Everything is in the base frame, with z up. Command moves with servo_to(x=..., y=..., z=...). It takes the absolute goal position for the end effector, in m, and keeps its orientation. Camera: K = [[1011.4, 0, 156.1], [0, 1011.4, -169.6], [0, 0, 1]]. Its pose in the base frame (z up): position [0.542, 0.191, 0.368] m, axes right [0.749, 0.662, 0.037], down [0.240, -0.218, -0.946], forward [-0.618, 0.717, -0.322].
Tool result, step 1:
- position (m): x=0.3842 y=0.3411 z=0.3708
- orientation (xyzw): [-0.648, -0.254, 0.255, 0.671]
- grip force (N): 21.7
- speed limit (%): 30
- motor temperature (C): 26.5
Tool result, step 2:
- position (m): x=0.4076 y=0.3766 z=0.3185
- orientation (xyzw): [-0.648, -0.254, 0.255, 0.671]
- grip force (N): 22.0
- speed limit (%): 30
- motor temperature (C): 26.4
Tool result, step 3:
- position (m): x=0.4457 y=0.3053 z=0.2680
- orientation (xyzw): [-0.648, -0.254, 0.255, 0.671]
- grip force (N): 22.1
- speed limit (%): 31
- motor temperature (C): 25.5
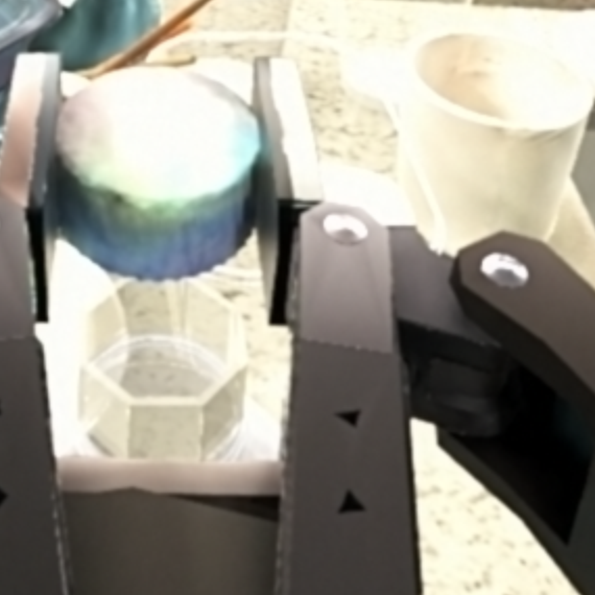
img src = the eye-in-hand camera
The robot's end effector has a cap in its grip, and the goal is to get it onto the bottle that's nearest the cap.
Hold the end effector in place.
servo_to(x=0.4457, y=0.3053, z=0.2680)
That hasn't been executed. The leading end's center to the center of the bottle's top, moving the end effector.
servo_to(x=0.4531, y=0.2995, z=0.2496)
